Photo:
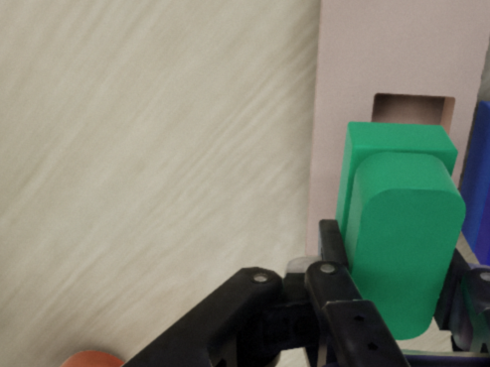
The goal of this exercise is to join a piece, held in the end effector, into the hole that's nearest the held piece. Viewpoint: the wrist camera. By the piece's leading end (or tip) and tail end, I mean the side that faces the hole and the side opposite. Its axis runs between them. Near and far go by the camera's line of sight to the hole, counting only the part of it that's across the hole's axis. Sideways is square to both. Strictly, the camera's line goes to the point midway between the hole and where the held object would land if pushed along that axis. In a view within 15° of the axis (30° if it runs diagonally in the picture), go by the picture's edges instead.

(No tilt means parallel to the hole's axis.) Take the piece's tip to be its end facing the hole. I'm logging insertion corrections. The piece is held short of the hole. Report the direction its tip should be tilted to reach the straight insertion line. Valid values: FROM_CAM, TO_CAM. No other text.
FROM_CAM
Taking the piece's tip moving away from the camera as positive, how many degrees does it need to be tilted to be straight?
11°
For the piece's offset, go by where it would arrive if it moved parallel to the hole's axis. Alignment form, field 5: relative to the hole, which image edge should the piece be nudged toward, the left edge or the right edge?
Right edge
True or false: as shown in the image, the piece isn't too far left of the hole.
False
